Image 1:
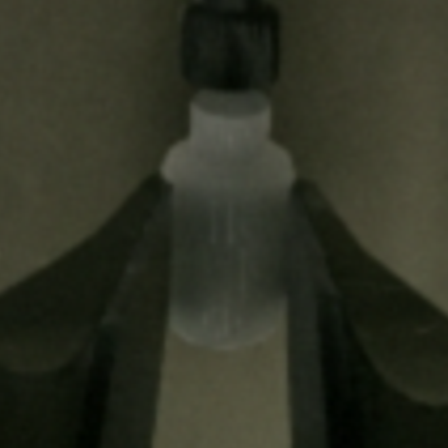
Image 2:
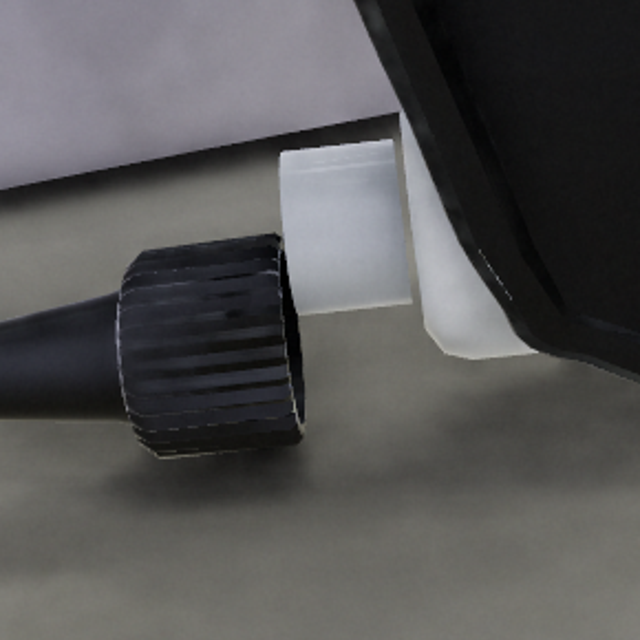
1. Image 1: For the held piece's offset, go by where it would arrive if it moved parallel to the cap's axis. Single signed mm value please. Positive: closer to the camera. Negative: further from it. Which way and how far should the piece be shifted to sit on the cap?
-8.0
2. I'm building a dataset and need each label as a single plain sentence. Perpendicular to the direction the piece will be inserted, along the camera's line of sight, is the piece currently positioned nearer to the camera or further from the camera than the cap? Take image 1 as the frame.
It is positioned nearer to the camera.
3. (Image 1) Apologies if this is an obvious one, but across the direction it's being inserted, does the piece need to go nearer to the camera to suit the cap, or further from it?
further
